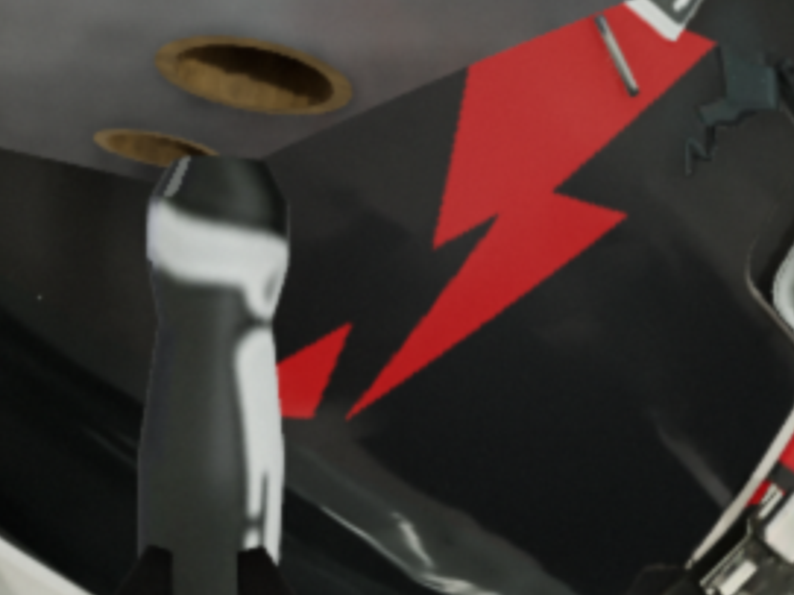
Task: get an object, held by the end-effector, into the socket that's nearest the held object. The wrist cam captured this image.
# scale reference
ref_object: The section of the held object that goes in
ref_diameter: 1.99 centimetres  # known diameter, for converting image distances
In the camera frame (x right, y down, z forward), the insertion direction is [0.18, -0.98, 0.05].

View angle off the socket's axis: 69°
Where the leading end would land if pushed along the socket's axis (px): [234, 93]
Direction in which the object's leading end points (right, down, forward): [0.03, -1.00, -0.03]
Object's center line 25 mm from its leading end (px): [214, 340]
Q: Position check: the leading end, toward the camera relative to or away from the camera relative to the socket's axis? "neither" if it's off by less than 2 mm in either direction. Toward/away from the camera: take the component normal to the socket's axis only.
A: Away
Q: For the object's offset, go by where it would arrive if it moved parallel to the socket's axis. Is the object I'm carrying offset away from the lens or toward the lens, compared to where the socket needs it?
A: It's offset away from the lens.
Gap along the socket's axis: 10.9 mm
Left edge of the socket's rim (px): [172, 64]
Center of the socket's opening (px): [252, 79]
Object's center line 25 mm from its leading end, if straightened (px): [187, 338]
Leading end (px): [220, 164]
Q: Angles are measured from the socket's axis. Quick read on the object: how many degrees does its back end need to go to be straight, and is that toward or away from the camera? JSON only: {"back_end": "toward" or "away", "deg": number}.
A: {"back_end": "toward", "deg": 4}
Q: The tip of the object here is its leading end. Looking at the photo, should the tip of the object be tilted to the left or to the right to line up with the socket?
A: To the right.
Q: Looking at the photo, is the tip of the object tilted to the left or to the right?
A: To the left.
